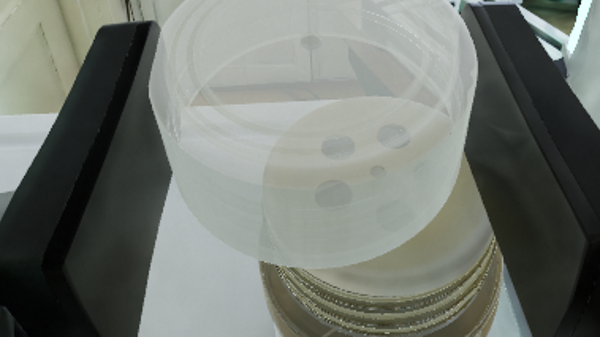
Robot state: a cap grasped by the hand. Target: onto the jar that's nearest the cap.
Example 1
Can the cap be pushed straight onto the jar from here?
Not yet. Tilt the cap's upper end 7.0° farther from the camera, pivoting on its lower end. Move the cap 0.98 cm right and 0.24 cm farther from the camera. Then slide it straight on.
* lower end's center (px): (315, 126)
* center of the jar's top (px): (378, 170)
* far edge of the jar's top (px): (370, 93)
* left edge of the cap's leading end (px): (175, 127)
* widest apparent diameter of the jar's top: 239 px
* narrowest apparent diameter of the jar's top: 186 px
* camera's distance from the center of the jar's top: 9.7 cm
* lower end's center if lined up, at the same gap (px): (378, 114)
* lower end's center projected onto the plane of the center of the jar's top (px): (319, 183)
